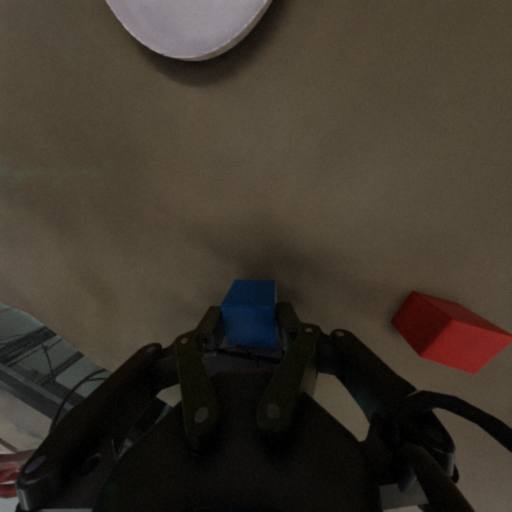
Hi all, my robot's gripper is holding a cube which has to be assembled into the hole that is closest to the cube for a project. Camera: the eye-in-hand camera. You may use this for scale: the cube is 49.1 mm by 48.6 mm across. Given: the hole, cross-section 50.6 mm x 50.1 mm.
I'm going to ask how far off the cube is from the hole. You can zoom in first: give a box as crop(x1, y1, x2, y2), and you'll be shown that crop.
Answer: crop(210, 280, 330, 400)
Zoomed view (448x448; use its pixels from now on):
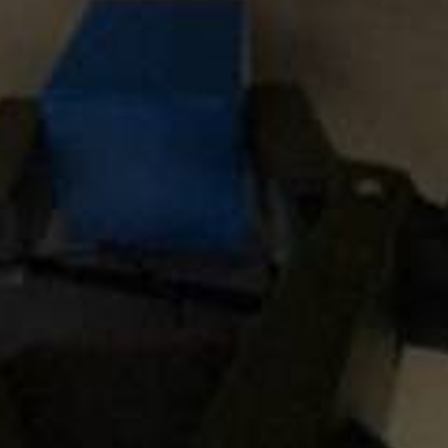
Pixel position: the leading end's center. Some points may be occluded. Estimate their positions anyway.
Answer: (167, 179)
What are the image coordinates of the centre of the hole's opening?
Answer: (169, 183)
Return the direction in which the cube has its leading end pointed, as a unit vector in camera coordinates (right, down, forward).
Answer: [0.07, 0.94, 0.34]
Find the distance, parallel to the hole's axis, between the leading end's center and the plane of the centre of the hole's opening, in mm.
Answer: 3.4 mm
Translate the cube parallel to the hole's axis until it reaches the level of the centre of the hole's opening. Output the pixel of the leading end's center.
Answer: (167, 188)
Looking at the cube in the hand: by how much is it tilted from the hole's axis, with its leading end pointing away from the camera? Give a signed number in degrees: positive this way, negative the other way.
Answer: 1.7
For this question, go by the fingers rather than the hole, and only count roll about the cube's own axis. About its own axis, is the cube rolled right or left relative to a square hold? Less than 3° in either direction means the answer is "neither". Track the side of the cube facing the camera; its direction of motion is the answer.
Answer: left
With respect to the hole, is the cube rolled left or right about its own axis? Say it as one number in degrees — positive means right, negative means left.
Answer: 2.6
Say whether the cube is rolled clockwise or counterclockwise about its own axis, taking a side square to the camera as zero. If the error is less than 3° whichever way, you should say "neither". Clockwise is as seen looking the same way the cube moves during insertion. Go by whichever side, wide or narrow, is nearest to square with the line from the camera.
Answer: clockwise
